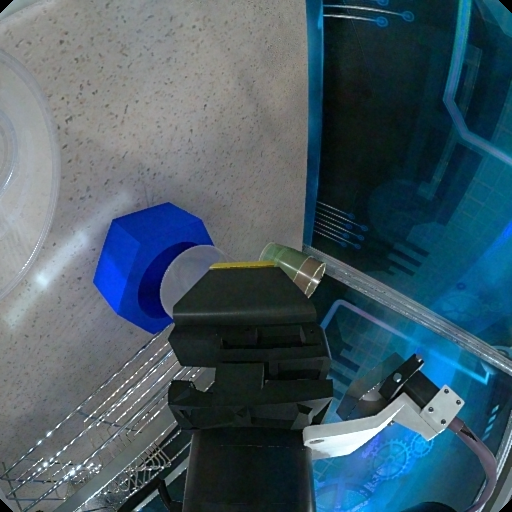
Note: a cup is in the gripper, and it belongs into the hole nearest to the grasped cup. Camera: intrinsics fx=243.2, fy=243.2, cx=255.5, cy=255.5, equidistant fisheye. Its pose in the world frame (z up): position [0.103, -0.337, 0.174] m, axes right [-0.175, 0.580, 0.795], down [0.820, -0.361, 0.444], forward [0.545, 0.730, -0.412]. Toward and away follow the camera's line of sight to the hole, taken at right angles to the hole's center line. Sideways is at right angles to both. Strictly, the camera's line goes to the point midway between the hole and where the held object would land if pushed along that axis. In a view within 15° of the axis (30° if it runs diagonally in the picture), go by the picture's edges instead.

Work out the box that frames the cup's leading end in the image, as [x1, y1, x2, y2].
[159, 244, 229, 321]
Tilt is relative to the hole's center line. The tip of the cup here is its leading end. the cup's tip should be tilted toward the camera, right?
yes
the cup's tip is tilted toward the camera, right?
no
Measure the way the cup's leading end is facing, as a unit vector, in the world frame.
[0.20, 0.17, -0.97]
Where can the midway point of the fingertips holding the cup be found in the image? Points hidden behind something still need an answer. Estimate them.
(250, 308)
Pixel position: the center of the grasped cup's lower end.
(197, 284)
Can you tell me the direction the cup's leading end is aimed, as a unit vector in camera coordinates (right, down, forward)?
[-0.70, -0.33, 0.63]
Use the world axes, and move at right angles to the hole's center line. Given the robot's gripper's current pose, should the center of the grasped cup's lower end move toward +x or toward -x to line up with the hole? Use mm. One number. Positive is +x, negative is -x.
-4
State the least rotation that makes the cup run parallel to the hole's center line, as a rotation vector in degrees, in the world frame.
[-10, 11, 0]
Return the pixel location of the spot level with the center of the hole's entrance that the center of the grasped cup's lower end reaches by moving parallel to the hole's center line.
(188, 278)
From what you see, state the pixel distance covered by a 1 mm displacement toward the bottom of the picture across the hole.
1.2
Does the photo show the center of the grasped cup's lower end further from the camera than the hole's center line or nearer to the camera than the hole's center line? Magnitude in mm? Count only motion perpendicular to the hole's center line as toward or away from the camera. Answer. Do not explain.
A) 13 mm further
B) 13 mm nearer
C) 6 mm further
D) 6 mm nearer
A
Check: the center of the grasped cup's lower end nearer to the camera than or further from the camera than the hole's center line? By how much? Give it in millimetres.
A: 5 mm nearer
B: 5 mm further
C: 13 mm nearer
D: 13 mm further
D
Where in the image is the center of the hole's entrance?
(174, 282)
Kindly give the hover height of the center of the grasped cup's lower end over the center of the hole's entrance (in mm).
12 mm
